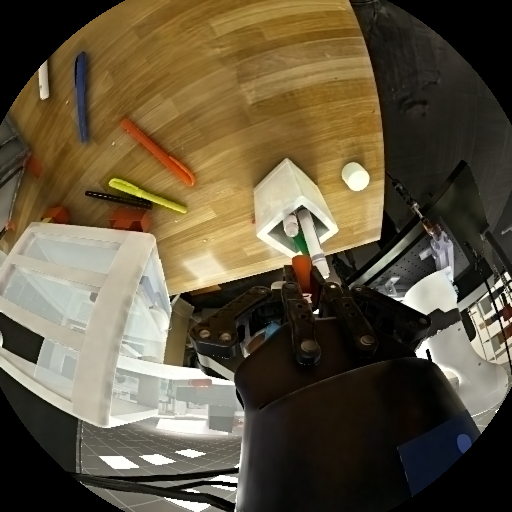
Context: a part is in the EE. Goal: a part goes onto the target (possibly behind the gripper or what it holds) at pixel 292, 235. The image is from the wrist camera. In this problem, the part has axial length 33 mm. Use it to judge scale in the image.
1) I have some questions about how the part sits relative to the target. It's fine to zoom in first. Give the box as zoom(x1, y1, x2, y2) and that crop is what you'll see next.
zoom(250, 230, 350, 330)
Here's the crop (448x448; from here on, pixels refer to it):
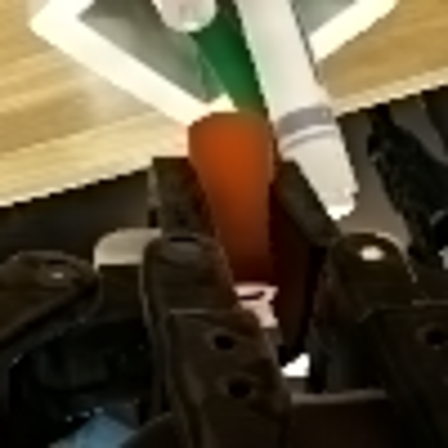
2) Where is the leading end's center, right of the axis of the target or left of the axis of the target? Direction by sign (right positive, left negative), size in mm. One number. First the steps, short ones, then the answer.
Leading end at [228, 128], target at [191, 25]
Gap along the axis ≈ 26.7 mm
Pushed straight on, it lands at [205, 30]
Its miss has a component of 11.9 px right
Scale that way ≈ 4.76 px/mm
Offset = 11.9 / 4.76 = 2.5 mm
Answer: 2.5
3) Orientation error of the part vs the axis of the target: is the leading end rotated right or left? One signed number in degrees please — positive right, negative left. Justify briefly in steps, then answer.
Leading end at [228, 128]
30 mm back along its center line: [240, 280]
If it were straight, that would be at [257, 263]
The difference has a component of 20.0 px left
At about 5.73 px/mm, that's 20.0 / 5.73 = 3.5 mm
Its tail end leans asin(3.5 / 30) = 7° that way, so its leading end points right
Answer: 7
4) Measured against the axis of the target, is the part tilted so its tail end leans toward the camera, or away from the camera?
Away
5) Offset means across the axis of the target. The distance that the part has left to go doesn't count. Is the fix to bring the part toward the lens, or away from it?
Toward the lens, 2.5 mm.
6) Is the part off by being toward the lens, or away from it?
Away from the lens, 2.5 mm.
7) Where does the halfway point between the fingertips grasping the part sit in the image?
[223, 203]
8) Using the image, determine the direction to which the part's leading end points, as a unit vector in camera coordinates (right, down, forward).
[0.02, -0.89, 0.45]
